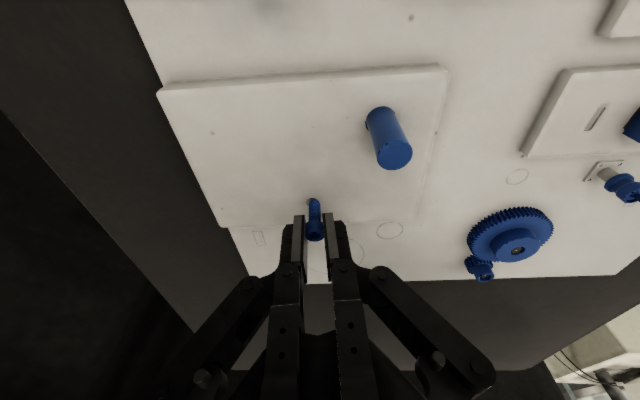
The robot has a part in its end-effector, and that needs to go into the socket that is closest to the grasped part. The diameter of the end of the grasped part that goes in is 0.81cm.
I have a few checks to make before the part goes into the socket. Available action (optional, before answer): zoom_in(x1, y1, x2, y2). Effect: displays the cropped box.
zoom_in(260, 180, 360, 280)
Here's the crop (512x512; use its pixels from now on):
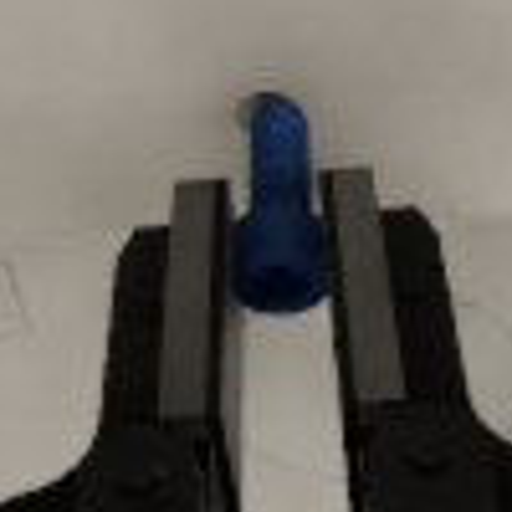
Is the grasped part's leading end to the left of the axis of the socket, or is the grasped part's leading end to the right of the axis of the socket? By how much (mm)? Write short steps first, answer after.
Leading end at [279, 122], socket at [267, 117]
Gap along the axis ≈ 3.4 mm
Pushed straight in, it lands at [280, 106]
Its miss has a component of 11.9 px to the right
Scale that way ≈ 7.16 px/mm
Offset = 11.9 / 7.16 = 1.7 mm
=> 1.7 mm right
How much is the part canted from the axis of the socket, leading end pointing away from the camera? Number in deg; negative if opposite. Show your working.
If it were straight, the part would be seen about 43° from end-on
It's seen about 45° from end-on
Its back end leans 45 - 43 = 2° further from the camera, so its leading end points nearer to the camera
=> -2
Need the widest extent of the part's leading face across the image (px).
60
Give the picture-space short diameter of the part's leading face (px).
42
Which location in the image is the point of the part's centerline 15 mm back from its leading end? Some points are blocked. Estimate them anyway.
[279, 204]
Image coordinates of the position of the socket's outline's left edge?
[235, 115]
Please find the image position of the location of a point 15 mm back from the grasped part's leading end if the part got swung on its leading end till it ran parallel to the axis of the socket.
[277, 201]
